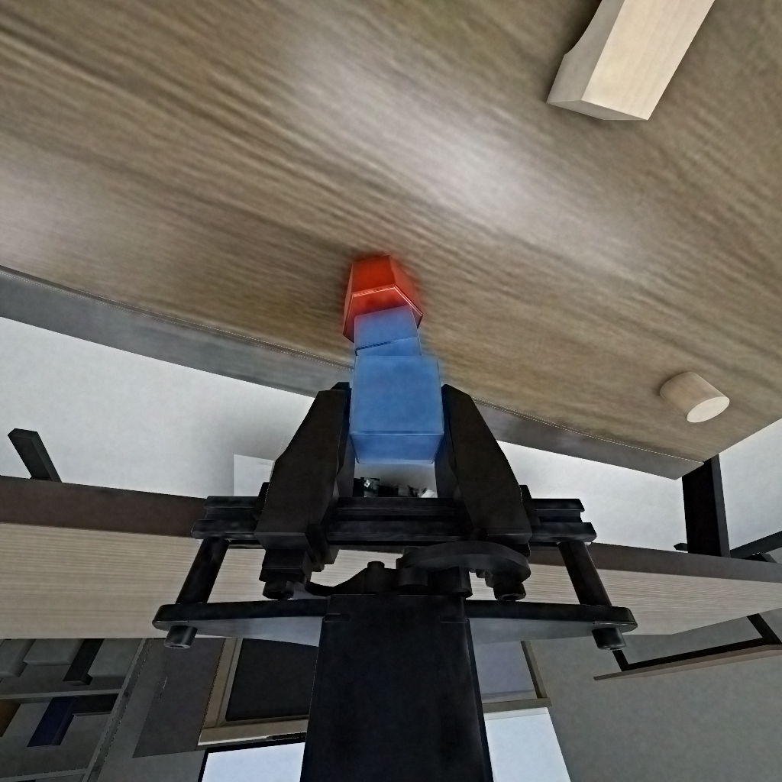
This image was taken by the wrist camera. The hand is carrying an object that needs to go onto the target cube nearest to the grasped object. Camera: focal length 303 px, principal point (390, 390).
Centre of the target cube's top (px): (392, 370)
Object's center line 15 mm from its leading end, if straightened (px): (399, 405)
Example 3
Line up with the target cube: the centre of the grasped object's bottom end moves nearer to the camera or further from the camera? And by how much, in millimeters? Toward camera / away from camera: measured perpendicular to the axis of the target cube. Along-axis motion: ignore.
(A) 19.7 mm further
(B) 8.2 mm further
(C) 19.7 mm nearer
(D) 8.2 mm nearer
B
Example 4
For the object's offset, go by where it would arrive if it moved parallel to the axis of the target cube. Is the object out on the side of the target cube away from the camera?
No
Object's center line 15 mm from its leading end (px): (395, 413)
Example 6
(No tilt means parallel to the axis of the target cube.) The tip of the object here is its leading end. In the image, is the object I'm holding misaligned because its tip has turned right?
Yes
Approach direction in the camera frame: [-0.07, -0.67, 0.74]
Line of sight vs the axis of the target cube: 38°
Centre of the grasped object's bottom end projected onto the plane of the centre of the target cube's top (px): (392, 354)
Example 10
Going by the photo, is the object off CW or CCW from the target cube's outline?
It's off 10° CW.
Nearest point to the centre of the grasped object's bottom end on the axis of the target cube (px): (395, 394)
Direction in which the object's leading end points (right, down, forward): [0.01, -0.86, 0.52]
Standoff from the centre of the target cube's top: 16.2 mm
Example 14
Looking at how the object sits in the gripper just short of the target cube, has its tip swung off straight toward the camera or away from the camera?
Its tip has swung 17° toward the camera.
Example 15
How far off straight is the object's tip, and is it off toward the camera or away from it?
17°, toward the camera
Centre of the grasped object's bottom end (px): (395, 378)
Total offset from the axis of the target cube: 8.2 mm
